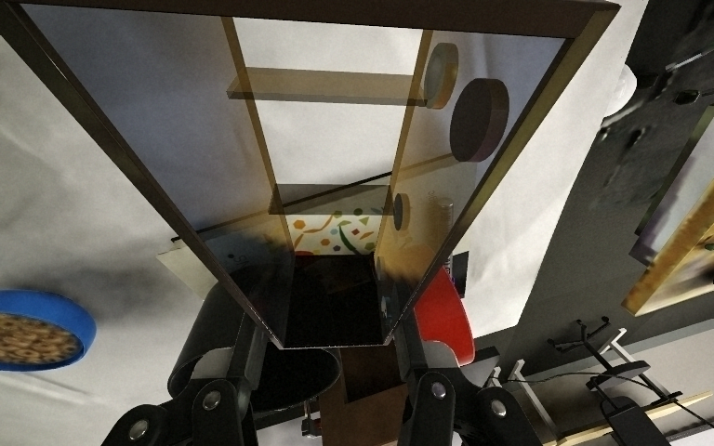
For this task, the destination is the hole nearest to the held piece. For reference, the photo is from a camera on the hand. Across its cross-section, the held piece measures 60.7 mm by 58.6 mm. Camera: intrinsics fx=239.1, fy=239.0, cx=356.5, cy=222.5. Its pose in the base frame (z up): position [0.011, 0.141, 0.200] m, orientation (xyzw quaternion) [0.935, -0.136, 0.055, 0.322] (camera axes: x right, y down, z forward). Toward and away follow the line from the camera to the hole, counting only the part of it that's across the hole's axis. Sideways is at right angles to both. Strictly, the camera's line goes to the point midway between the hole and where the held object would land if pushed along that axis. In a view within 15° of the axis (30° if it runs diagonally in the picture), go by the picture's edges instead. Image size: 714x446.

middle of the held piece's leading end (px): (334, 296)
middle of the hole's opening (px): (368, 359)
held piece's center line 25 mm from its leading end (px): (334, 279)
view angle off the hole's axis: 23 deg
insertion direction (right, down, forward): [0.22, 0.76, 0.62]
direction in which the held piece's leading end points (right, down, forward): [-0.06, 0.63, 0.78]
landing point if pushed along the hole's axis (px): (372, 372)

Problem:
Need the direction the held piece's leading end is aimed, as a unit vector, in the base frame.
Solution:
[-0.23, -0.94, -0.25]

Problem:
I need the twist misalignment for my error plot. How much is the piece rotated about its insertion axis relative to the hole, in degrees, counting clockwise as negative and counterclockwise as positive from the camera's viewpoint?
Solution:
-11°

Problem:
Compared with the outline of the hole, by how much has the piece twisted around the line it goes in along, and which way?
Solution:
Clockwise, 11°.

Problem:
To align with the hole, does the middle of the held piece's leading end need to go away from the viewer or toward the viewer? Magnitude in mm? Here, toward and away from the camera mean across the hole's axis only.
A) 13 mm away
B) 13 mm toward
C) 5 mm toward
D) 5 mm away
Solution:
A

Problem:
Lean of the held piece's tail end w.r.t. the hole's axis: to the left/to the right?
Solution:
right

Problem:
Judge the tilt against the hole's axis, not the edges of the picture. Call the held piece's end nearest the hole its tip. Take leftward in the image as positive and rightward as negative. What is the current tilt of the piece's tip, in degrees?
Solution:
9°

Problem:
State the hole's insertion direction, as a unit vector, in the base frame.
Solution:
[0.00, -1.00, 0.00]

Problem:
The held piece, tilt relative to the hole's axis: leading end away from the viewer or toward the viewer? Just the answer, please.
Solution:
away

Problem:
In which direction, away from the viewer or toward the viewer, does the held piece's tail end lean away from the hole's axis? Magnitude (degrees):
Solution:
18 deg toward
